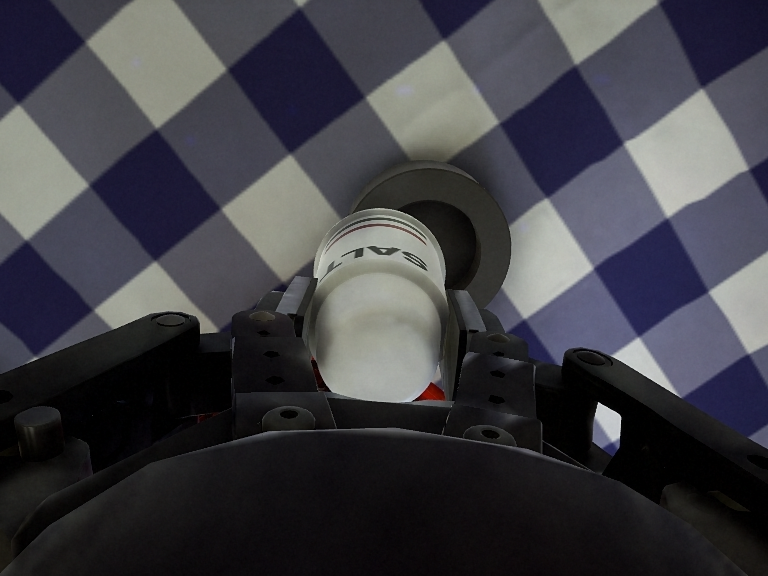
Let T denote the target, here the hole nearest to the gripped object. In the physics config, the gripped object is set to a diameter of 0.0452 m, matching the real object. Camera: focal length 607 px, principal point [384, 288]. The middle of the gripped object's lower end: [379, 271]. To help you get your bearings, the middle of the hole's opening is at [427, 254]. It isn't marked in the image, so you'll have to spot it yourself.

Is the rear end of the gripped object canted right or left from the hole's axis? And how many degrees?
Left, 1°

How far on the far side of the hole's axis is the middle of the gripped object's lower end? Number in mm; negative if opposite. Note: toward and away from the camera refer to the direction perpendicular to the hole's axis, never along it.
-10.7
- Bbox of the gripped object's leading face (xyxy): [314, 207, 444, 331]
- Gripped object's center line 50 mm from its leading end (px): [378, 327]
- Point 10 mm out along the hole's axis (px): [429, 260]
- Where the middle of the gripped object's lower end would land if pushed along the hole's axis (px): [377, 239]
